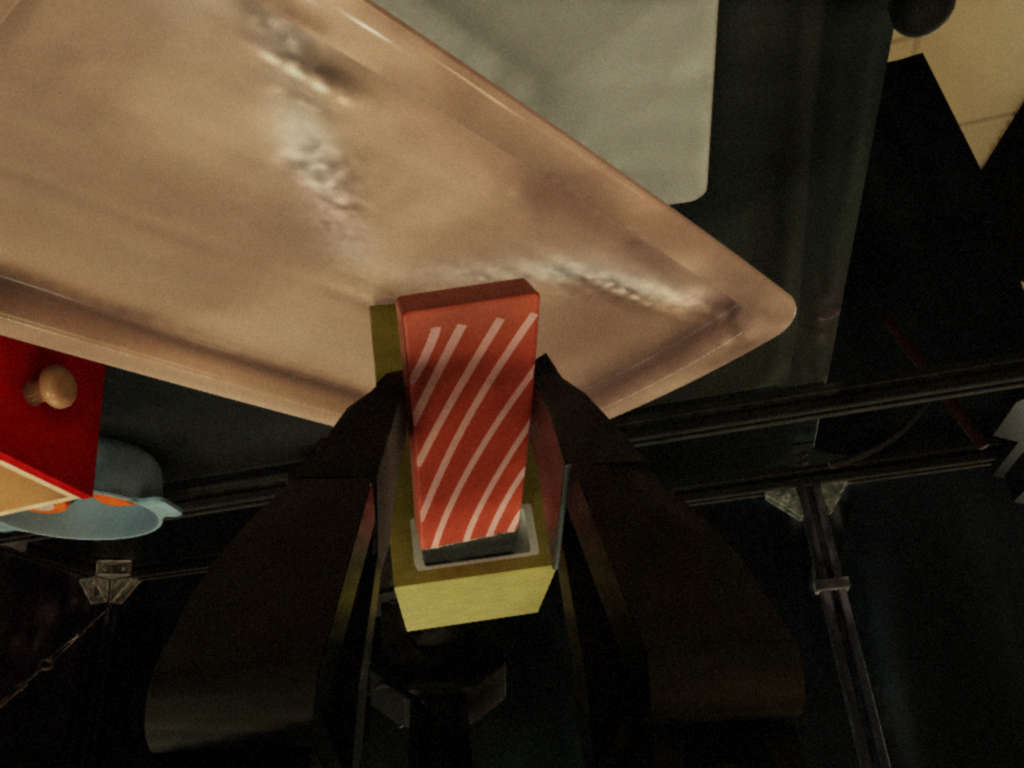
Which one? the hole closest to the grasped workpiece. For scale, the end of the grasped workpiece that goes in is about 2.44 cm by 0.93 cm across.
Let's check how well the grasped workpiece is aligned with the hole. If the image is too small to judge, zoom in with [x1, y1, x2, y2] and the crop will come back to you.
[250, 250, 660, 660]
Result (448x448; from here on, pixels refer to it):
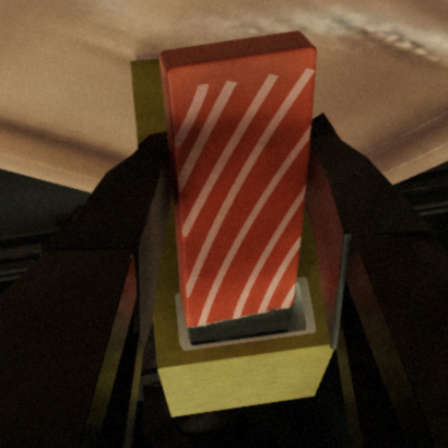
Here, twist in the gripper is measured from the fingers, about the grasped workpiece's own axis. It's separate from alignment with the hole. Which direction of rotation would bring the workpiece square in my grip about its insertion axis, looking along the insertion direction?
Clockwise
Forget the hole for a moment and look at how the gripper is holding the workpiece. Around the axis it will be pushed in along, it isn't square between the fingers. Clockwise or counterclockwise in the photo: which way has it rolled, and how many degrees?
counterclockwise, 12 degrees
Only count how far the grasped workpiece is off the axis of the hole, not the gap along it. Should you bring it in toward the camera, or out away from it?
In toward the camera
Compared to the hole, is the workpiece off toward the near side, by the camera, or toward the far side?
Toward the far side, 1.5 mm.
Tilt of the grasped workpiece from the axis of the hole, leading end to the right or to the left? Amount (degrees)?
1° right
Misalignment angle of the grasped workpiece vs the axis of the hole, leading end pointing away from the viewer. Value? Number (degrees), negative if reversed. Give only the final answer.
-13
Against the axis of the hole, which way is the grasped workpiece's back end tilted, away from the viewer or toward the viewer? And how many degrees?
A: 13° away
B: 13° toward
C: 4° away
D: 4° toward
A
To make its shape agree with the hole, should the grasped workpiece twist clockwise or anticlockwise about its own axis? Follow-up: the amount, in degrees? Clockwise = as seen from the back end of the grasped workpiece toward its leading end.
5° clockwise
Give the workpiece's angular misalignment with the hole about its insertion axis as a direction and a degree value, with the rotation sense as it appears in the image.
anticlockwise 5 deg
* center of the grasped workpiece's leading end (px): [236, 302]
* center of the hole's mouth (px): [245, 313]
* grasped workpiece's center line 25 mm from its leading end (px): [236, 239]
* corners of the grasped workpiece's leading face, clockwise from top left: [179, 296], [283, 275], [293, 307], [186, 330]
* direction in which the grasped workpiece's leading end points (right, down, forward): [-0.05, 0.65, 0.76]
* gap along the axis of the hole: 3.1 mm
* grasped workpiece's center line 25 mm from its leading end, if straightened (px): [238, 264]
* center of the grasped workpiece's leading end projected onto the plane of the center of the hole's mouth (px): [236, 306]
